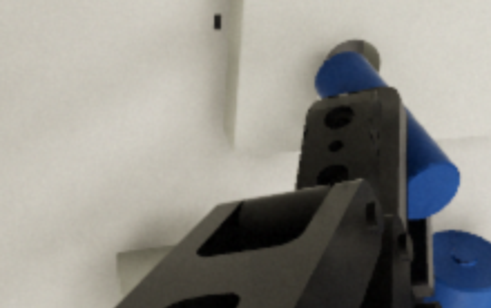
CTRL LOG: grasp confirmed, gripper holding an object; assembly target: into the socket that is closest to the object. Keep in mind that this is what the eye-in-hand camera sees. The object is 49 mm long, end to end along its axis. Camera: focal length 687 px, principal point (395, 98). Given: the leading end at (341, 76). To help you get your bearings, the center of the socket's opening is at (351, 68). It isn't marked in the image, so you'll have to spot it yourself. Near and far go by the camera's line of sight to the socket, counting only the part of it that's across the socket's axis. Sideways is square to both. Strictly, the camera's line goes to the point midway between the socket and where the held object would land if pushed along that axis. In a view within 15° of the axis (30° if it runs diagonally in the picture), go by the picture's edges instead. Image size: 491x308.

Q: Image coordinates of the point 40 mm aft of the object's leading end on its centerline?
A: (411, 168)

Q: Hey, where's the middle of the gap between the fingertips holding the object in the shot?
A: (370, 156)

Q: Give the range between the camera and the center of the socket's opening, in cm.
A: 18.8 cm

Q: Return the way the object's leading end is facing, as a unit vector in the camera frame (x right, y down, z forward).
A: [-0.45, -0.54, 0.72]

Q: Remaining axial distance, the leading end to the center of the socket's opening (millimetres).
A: 4 mm

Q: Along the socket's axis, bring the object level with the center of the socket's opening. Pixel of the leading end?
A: (337, 70)

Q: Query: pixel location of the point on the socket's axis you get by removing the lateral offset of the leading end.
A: (356, 74)

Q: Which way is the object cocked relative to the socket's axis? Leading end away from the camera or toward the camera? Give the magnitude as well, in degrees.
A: toward, 6.7°

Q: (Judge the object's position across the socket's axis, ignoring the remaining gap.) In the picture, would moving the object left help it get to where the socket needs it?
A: No

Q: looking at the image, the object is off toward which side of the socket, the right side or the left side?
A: the left side

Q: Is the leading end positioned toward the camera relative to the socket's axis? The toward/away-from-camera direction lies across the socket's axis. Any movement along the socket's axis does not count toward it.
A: yes

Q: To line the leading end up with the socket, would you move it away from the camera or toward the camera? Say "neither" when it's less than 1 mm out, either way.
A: away

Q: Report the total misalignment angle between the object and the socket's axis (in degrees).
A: 6.8°
